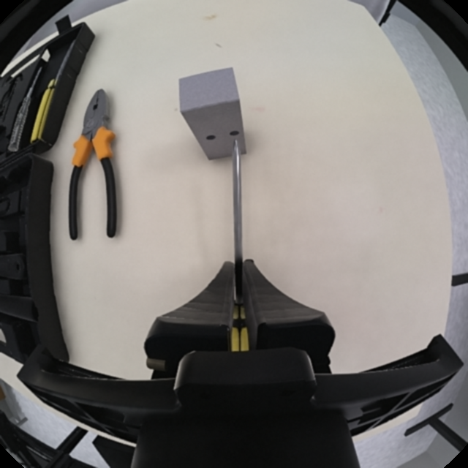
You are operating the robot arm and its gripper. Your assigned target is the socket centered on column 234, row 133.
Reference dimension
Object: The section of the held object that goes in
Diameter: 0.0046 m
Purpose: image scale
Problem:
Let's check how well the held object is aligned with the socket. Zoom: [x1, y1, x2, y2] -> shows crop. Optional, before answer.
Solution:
[190, 90, 300, 200]
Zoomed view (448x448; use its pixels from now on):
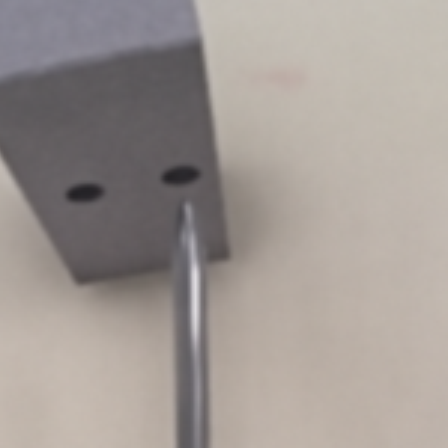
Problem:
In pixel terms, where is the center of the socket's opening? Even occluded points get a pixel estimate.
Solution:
[180, 175]
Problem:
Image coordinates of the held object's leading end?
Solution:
[187, 200]
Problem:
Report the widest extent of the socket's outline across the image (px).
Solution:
40 px
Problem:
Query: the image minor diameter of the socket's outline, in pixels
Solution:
19 px
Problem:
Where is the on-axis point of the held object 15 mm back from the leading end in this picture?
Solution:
[190, 305]
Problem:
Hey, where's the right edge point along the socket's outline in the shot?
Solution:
[200, 172]
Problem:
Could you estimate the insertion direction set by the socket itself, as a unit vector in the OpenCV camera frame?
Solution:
[-0.14, -0.99, 0.05]
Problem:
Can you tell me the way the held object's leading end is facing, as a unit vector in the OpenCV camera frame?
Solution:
[-0.02, -0.99, -0.13]
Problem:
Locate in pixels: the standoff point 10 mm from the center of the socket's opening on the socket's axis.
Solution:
[190, 233]
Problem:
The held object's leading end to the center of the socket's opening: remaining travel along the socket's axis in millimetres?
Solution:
9.3 mm
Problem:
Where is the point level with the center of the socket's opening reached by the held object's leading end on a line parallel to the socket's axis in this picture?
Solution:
[177, 144]
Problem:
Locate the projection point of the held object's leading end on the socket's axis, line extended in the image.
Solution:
[189, 229]
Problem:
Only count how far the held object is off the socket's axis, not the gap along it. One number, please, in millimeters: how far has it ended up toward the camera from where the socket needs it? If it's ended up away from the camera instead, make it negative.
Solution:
+9.3 mm
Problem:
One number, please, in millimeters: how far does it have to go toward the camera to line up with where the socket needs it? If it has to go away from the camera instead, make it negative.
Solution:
-9.3 mm
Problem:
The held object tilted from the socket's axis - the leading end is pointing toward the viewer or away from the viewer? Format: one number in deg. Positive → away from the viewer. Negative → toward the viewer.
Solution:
-10
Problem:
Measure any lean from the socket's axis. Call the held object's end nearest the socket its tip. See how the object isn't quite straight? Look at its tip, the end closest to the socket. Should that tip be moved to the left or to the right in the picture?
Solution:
Left
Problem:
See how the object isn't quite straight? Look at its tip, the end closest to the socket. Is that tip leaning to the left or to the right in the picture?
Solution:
Right
